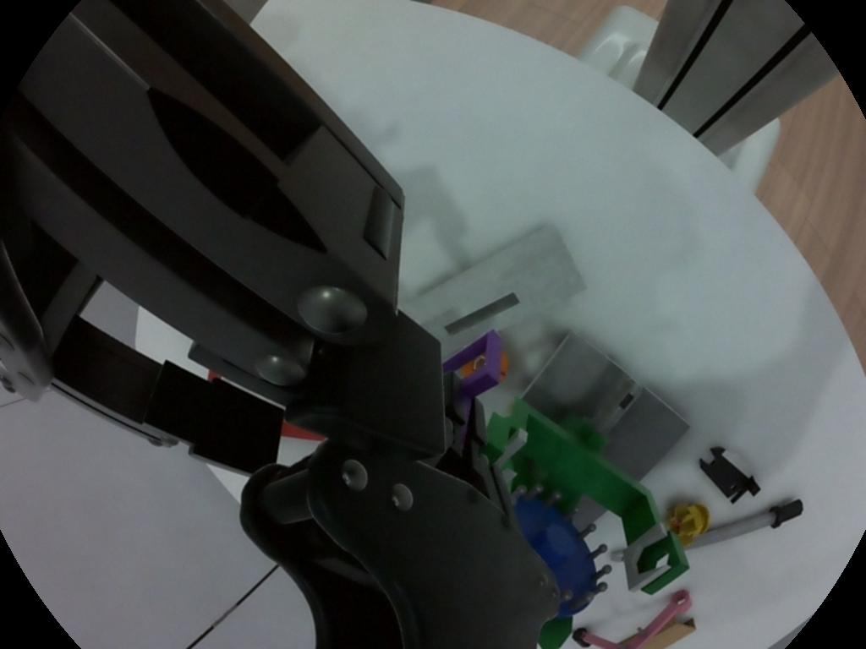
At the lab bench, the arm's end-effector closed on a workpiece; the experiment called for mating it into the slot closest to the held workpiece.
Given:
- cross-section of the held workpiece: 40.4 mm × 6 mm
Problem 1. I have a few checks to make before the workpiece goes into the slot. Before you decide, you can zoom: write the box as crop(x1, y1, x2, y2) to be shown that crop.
crop(350, 240, 550, 440)
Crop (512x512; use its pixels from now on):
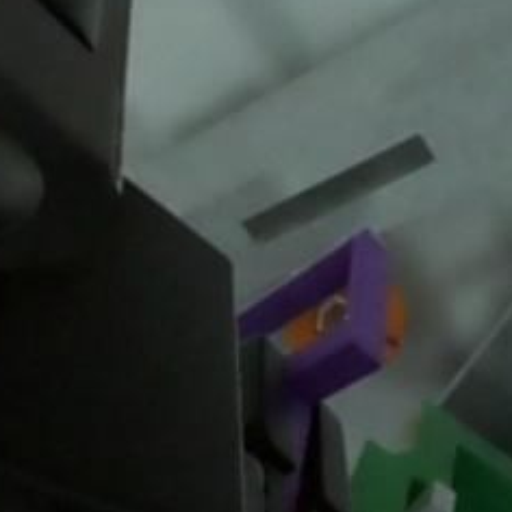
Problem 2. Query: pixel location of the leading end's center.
x=283, y=294
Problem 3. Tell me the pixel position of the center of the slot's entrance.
x=335, y=192
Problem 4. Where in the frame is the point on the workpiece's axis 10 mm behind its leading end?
x=273, y=335
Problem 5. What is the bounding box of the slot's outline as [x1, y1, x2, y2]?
[239, 132, 436, 246]
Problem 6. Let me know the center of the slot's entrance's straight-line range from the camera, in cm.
16.5 cm
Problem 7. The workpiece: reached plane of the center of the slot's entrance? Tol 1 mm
no
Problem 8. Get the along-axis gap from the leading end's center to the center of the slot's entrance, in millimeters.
35
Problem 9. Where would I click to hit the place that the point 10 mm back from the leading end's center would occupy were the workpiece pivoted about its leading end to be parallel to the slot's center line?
x=275, y=334
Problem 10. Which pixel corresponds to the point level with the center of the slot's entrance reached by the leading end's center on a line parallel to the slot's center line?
x=303, y=182
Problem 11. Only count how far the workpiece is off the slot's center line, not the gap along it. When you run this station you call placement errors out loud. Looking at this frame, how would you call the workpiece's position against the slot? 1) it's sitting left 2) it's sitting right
1
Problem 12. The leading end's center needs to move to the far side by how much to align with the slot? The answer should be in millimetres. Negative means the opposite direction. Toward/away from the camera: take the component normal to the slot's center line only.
1
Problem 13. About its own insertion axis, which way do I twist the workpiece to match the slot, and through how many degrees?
Clockwise, through 11 degrees.
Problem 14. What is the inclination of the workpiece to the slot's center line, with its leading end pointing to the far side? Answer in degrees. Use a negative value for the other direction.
-1
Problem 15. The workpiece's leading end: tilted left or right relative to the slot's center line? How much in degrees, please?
1 deg right
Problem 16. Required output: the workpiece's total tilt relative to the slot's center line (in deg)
2
